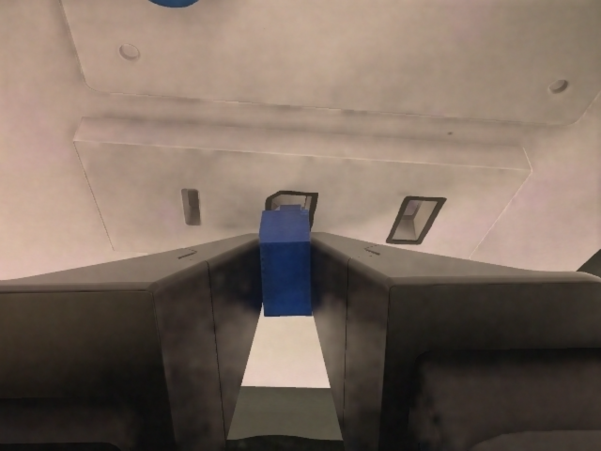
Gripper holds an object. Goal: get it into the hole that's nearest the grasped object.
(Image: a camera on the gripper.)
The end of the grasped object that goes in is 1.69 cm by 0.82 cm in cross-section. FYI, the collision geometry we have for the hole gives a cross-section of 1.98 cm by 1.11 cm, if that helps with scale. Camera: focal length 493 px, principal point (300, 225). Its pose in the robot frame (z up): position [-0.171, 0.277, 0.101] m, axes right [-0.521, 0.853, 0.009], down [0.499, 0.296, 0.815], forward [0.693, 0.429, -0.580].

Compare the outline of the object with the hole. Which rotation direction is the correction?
Clockwise

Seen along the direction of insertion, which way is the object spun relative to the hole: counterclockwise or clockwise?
It's spun counterclockwise.

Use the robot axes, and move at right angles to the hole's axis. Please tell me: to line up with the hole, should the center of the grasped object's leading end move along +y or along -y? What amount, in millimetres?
-y, 1 mm

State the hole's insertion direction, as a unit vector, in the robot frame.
[0.00, 0.00, -1.00]

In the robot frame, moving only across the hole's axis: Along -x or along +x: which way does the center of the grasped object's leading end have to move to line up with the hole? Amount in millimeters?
-x, 2 mm

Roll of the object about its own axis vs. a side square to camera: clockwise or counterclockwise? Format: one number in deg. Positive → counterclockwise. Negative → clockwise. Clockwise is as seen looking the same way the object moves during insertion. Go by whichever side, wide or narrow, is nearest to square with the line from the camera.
5

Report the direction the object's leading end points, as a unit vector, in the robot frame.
[0.40, 0.25, -0.88]

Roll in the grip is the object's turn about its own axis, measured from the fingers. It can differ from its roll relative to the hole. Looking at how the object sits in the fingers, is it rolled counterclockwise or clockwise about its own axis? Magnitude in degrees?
Counterclockwise, 1°

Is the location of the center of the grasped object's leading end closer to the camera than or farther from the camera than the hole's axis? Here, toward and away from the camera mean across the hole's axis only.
Farther

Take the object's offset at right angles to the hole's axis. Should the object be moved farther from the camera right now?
No

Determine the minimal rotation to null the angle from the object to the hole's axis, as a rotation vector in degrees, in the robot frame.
[-15, 24, 0]

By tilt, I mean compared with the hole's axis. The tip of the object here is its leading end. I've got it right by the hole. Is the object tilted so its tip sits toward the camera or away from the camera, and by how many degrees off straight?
Tip away from the camera, 28°

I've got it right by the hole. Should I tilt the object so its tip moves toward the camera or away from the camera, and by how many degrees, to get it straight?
Tip toward the camera, 28°
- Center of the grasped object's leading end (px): (288, 231)
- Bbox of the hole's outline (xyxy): [269, 194, 311, 236]
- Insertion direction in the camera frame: [-0.01, -0.81, 0.58]
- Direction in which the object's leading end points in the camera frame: [0.00, -0.44, 0.90]
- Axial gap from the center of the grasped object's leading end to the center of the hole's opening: 4 mm
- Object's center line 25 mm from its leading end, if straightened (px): (287, 310)
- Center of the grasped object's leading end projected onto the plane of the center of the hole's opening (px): (288, 219)
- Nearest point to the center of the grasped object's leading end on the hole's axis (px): (289, 227)
